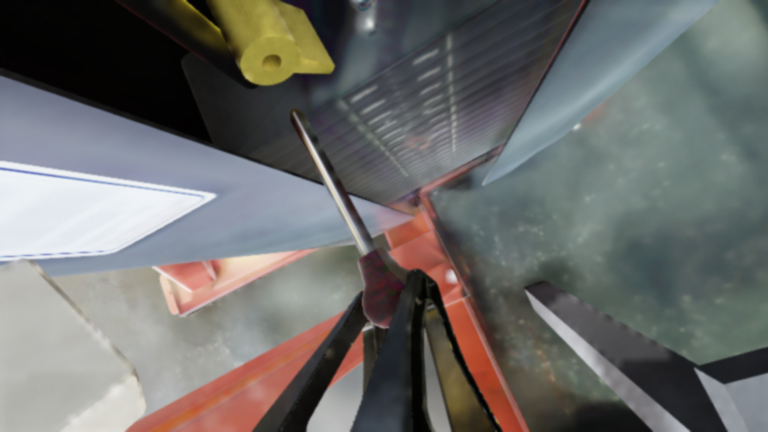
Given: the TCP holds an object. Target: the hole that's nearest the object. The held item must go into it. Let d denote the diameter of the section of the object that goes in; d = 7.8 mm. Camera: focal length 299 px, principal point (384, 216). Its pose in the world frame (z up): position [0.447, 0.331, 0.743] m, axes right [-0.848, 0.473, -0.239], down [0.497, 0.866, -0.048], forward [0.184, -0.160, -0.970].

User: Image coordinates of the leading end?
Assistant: (293, 111)
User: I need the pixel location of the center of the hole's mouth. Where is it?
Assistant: (271, 62)
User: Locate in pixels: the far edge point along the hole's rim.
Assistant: (275, 69)
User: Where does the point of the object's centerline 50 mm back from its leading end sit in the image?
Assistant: (334, 185)
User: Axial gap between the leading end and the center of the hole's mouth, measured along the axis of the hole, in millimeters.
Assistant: 32 mm
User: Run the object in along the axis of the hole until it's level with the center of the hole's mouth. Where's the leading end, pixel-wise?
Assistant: (269, 65)
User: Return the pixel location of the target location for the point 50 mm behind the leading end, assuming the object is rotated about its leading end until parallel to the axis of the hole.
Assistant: (335, 190)
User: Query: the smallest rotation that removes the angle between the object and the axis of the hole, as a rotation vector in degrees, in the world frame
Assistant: [-7, 0, -3]
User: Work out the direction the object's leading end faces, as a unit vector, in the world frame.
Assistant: [0.04, -0.99, -0.12]
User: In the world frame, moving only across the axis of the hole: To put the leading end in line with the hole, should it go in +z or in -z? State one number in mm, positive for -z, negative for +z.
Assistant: 0
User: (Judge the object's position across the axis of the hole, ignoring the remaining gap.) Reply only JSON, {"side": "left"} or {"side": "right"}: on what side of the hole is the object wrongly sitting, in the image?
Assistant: {"side": "left"}
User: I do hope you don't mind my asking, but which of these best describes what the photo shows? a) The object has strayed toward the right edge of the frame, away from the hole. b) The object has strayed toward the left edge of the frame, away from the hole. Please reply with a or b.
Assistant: b
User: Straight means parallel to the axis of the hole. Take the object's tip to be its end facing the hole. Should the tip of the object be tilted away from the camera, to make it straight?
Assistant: No
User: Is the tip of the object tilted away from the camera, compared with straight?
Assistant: Yes
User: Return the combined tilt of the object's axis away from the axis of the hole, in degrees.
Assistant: 7.3°
